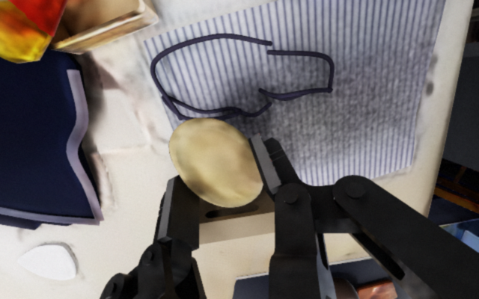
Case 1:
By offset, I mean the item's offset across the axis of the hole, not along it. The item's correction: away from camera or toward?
Toward the camera.

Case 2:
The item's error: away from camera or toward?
Away from the camera.

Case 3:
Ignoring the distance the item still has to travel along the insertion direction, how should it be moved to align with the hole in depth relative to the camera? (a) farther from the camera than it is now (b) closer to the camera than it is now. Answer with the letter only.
b

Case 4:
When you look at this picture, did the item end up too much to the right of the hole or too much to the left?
right

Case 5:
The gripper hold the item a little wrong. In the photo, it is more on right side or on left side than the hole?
Right side

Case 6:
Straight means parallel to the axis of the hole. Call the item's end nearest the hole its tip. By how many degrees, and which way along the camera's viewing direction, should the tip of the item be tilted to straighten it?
18.2° toward the camera

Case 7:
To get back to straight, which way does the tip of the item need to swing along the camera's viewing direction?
Toward the camera

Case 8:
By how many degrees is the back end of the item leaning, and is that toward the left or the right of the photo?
16.6°, toward the left.
